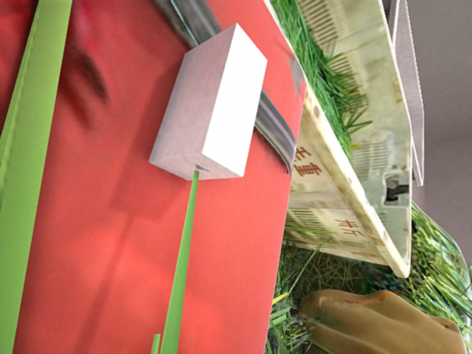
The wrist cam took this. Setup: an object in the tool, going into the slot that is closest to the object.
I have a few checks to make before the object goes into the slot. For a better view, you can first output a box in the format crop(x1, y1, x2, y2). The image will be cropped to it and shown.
crop(110, 150, 260, 300)
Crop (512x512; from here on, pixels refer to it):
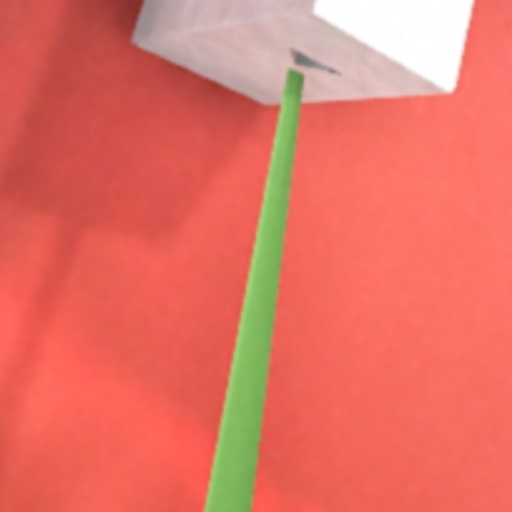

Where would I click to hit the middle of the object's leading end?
(294, 71)

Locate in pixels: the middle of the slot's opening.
(305, 62)

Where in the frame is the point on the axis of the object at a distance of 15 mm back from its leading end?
(267, 238)

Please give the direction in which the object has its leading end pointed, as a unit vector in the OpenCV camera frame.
[0.09, -0.92, 0.38]

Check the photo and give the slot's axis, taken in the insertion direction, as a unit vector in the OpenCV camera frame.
[0.20, -0.93, 0.30]

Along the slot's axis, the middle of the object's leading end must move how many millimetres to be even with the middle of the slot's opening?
2.2 mm

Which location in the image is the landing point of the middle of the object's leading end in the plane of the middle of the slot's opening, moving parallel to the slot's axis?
(300, 48)

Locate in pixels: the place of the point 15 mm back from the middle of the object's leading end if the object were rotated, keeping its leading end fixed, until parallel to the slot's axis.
(249, 238)

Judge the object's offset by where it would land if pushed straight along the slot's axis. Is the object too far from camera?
No

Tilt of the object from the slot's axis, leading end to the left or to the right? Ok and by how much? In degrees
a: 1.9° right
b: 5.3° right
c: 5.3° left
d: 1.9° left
c

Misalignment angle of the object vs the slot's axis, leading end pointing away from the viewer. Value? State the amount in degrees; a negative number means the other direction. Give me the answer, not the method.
+6.2
